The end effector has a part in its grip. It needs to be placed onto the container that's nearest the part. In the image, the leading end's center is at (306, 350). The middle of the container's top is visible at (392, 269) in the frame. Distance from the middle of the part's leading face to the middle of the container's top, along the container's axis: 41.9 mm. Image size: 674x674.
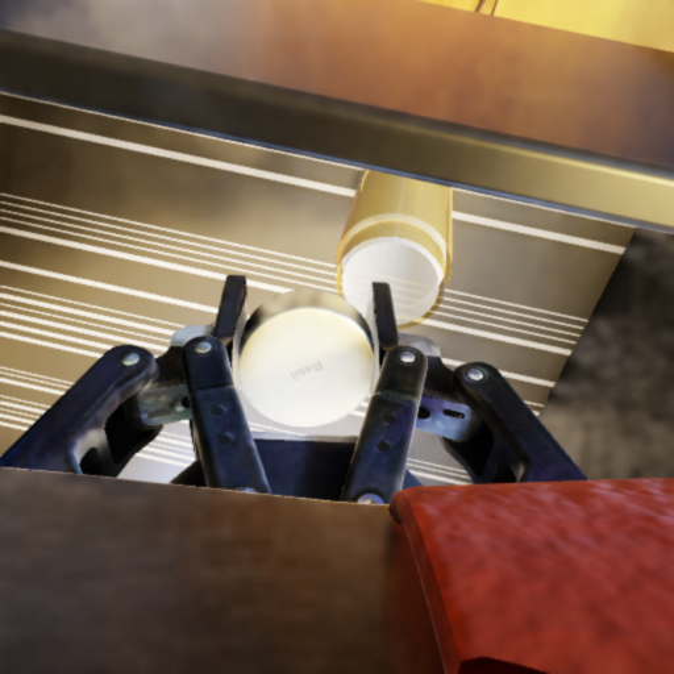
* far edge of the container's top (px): (379, 314)
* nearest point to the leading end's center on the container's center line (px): (381, 336)
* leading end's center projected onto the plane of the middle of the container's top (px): (327, 283)

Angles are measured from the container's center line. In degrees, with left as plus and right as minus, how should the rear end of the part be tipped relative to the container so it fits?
+10°

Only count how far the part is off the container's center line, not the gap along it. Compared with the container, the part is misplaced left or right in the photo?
Left

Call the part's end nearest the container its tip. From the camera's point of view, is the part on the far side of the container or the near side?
The far side

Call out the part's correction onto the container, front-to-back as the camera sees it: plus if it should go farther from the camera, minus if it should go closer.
-12.7 mm

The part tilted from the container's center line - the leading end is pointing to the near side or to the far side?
far side

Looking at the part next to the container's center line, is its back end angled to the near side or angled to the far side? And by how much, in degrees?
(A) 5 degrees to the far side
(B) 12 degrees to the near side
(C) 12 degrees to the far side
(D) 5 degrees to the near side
B
